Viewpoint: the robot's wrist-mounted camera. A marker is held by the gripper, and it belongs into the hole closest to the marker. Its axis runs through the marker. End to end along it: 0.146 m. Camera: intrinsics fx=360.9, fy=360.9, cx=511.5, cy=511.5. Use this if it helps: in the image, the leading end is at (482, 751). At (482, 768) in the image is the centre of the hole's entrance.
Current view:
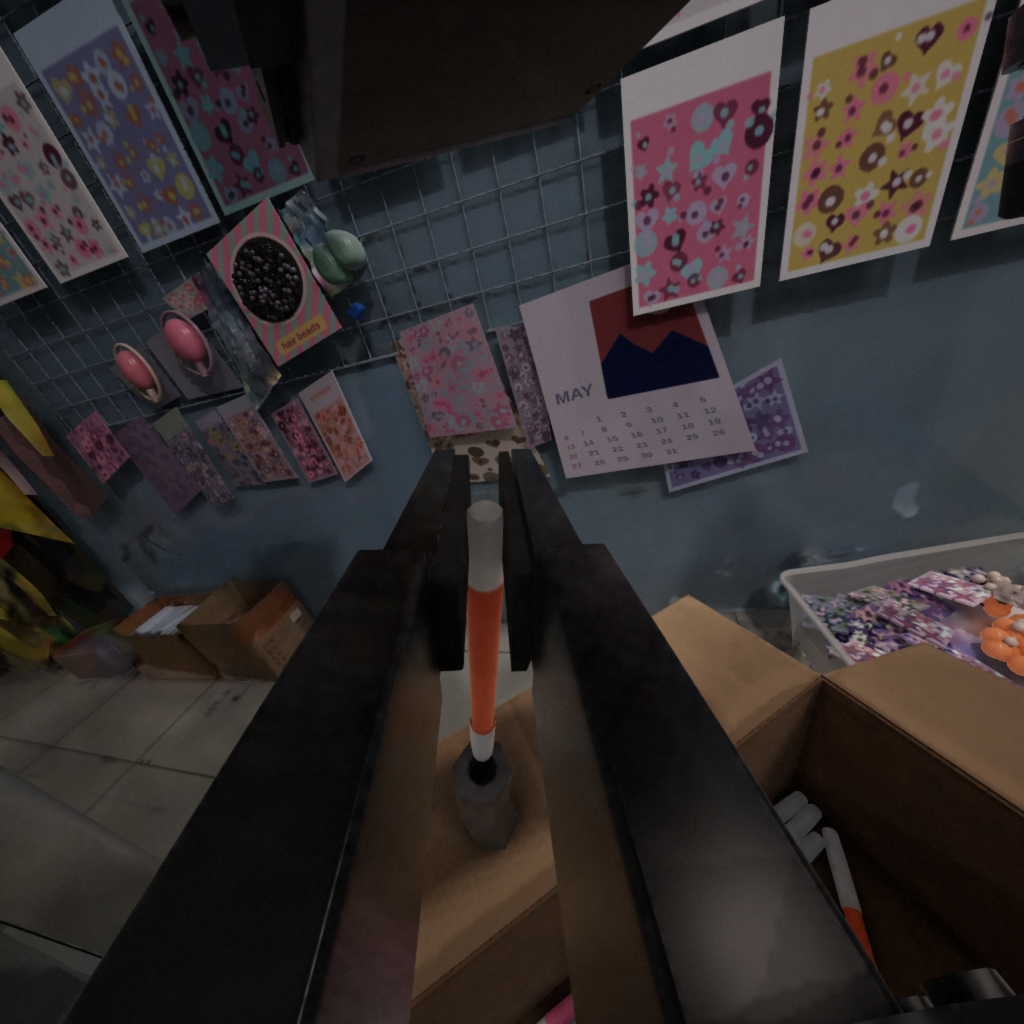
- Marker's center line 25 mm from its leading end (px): (482, 733)
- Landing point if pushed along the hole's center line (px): (482, 762)
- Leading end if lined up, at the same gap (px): (482, 757)

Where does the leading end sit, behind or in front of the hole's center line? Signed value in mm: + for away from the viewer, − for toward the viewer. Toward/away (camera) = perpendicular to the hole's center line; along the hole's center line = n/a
2.5

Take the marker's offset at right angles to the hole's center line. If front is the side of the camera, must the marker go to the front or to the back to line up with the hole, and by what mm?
To the front, 2.5 mm.

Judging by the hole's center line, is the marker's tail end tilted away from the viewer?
No

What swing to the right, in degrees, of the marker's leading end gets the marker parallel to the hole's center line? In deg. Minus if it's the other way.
0

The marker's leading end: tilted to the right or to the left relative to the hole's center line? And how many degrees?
0°
